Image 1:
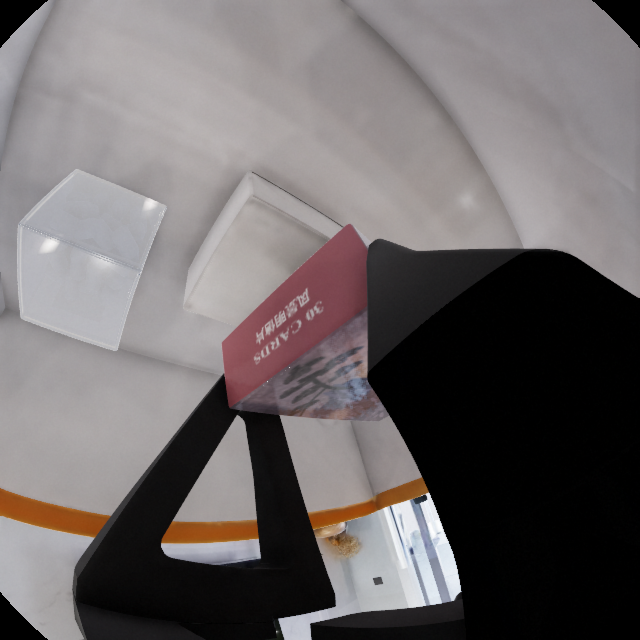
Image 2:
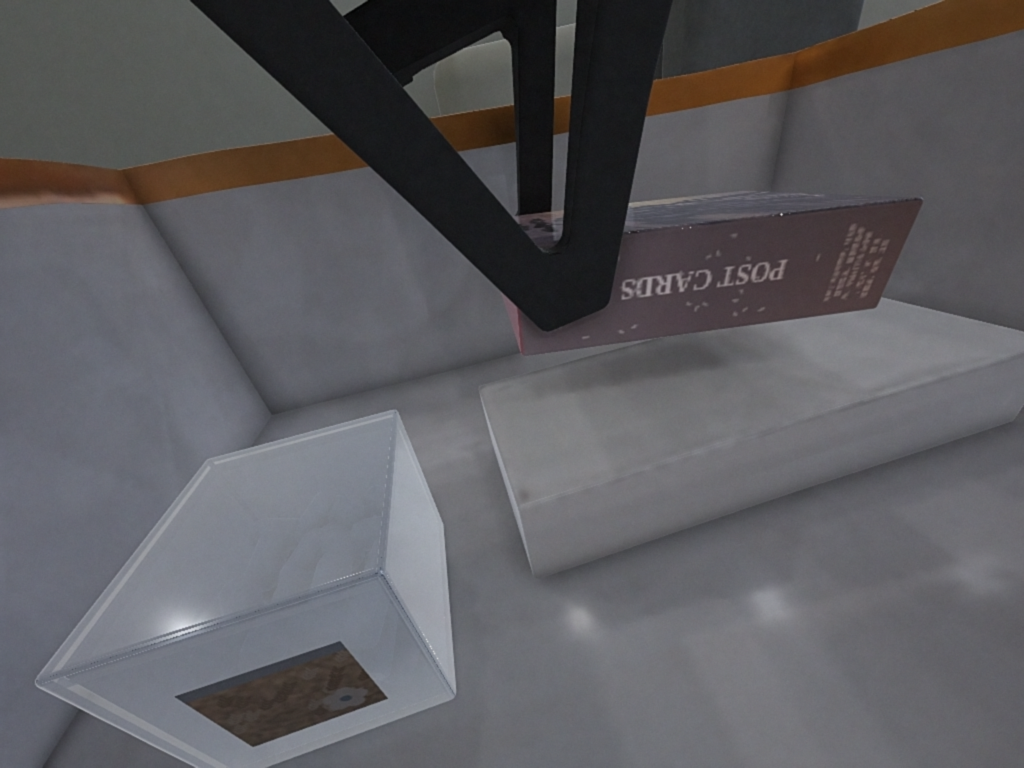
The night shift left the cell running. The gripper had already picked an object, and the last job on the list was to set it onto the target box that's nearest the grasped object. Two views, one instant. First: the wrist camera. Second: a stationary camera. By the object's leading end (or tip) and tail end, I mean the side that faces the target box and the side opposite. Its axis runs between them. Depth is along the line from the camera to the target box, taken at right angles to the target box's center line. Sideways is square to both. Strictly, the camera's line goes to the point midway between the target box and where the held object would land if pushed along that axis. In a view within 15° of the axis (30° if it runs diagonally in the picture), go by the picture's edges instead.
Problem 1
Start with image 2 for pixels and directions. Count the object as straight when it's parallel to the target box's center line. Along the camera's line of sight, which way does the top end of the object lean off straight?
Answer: Away from the camera
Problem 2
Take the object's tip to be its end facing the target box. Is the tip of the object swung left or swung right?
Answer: It's swung left.
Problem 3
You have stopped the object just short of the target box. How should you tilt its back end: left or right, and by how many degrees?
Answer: Left, 4°
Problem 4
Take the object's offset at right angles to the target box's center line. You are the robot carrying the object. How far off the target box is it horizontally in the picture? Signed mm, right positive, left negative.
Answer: -22.5 mm
